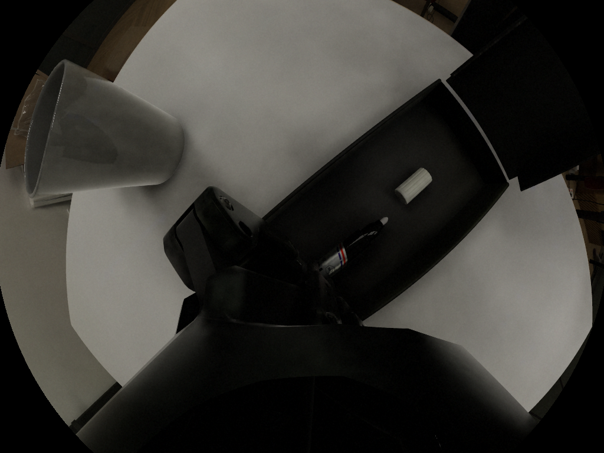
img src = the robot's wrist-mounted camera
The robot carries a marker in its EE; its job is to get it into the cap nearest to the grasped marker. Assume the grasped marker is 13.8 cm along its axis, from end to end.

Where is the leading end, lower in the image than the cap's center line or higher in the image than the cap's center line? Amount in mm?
lower, 5.0 mm
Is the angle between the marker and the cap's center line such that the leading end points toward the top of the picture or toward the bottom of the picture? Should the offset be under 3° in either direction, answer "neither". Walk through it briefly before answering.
Leading end at (387, 217)
50 mm back along its center line: (332, 262)
If it were straight, that would be at (332, 262)
The difference has a component of 0.4 px toward the bottom of the picture
At about 1.4 px/mm, that's 0.4 / 1.4 = 0.3 mm
Its tail end leans asin(0.3 / 50) = 0° that way
So: neither
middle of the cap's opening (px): (400, 197)
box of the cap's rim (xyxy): [395, 191, 405, 203]
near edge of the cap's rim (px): (401, 195)
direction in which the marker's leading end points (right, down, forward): [0.75, -0.63, -0.18]
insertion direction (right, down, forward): [0.76, -0.63, -0.17]
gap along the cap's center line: 17.0 mm
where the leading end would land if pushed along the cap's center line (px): (405, 202)
